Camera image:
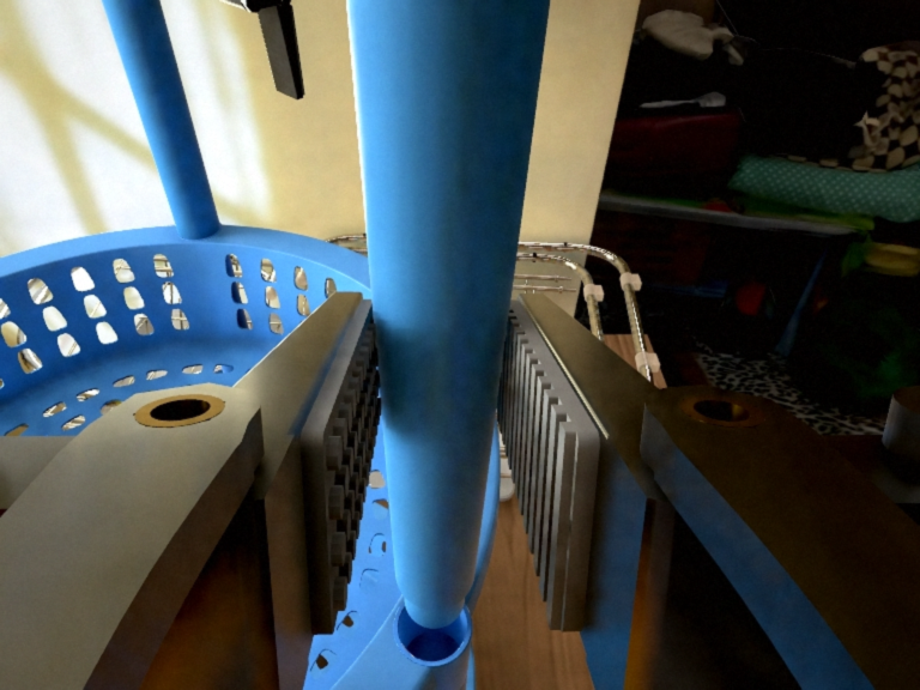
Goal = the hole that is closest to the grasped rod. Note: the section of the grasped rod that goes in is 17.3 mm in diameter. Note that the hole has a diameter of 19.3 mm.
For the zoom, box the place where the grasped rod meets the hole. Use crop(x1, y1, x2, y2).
crop(320, 430, 580, 690)
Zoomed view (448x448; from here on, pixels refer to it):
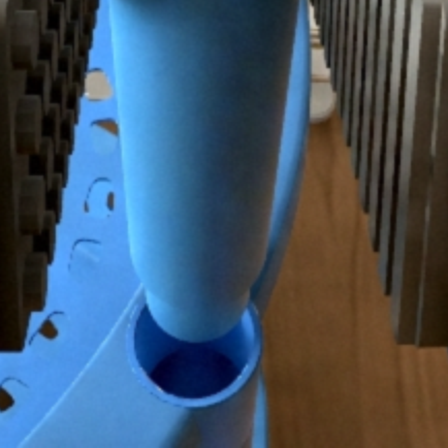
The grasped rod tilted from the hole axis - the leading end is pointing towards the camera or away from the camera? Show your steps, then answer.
If it were straight, the grasped rod would be seen about 26° from end-on
It's seen about 22° from end-on
Its back end leans 26 - 22 = 4° towards the camera, so its leading end points away from the camera
Answer: away
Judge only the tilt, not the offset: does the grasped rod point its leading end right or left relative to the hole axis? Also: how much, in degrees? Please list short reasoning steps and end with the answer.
Leading end at (197, 290)
50 mm back along its center line: (201, 138)
If it were straight, that would be at (195, 119)
The difference has a component of 5.1 px right
At about 7.43 px/mm, that's 5.1 / 7.43 = 0.7 mm
Its back end leans asin(0.7 / 50) = 1° that way, so its leading end points left
Answer: left, 1°
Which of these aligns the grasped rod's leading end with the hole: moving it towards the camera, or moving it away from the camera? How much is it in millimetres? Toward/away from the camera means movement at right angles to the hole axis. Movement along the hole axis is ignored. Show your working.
Leading end at (197, 290), hole at (194, 336)
Gap along the axis ≈ 4.4 mm
Pushed straight in, it lands at (197, 302)
Its miss has a component of 33.5 px away from the camera
Scale that way ≈ 5.92 px/mm
Offset = 33.5 / 5.92 = 5.7 mm
Answer: towards, 5.7 mm
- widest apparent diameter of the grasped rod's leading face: 104 px
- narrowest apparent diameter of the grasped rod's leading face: 102 px
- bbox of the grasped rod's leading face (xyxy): [146, 241, 249, 343]
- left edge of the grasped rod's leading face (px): (145, 292)
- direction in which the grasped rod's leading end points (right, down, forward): [-0.04, 0.70, 0.72]
